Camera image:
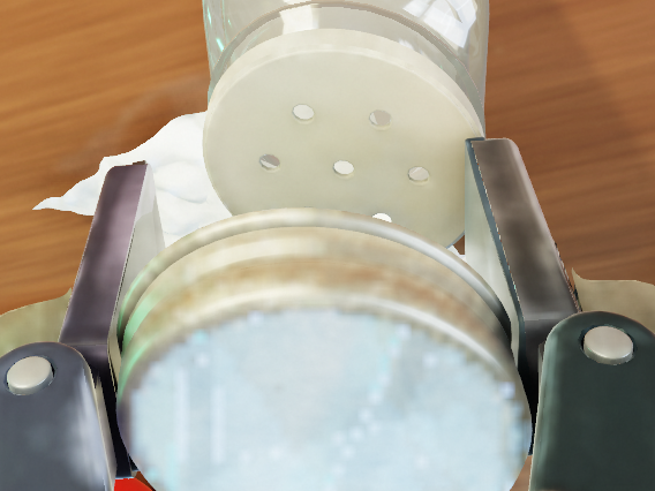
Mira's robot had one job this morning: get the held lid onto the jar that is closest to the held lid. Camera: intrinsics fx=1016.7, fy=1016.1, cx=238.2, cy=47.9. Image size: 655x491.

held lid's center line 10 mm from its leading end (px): [319, 428]

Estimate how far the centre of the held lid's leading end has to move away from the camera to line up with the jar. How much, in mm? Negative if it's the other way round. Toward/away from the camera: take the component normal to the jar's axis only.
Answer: 0

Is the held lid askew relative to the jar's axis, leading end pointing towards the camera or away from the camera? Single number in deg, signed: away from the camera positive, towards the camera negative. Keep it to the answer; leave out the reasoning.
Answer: -1
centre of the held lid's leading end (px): [316, 354]

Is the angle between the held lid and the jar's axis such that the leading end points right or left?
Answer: left

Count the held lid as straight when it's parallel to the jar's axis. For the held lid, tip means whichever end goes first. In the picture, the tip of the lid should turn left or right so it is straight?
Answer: right
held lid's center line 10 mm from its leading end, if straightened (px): [310, 427]
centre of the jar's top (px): [345, 169]
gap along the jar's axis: 34 mm
